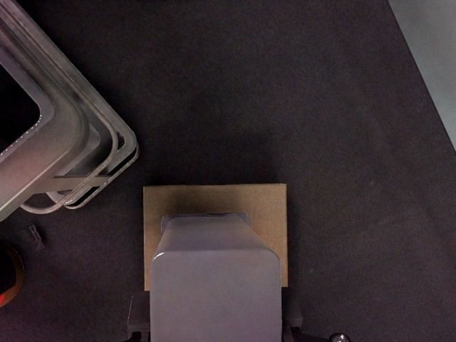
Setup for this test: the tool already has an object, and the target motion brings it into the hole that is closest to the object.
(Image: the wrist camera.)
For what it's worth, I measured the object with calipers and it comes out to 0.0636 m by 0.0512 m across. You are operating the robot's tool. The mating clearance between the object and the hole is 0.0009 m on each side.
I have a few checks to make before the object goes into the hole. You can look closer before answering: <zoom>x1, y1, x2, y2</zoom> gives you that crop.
<zoom>100, 92, 350, 342</zoom>
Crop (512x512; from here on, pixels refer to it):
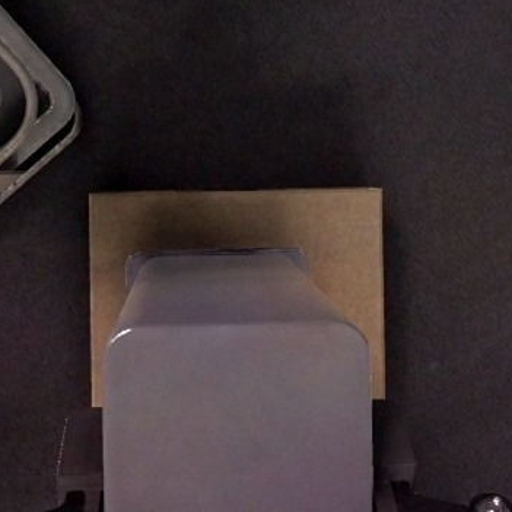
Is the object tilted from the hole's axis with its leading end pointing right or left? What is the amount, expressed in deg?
0°
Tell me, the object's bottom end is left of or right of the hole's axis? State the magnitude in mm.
Right, 1 mm
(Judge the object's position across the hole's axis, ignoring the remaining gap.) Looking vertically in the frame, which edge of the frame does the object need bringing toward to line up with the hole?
The bottom edge
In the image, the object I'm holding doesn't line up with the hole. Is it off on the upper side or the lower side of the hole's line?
upper
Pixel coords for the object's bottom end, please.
(219,361)
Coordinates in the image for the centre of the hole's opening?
(215,356)
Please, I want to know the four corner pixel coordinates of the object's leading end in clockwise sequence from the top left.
(126,250), (308,246), (311,471), (128,478)
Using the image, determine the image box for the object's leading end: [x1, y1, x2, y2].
[126, 246, 311, 478]
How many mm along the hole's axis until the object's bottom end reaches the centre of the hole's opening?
Can't tell exactly from nearly end-on: roughly 9 to 40 mm. A look from the side would help.
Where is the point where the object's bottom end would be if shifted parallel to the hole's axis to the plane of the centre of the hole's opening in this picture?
(216,348)
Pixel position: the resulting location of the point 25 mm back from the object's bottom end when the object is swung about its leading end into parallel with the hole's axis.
(222,380)
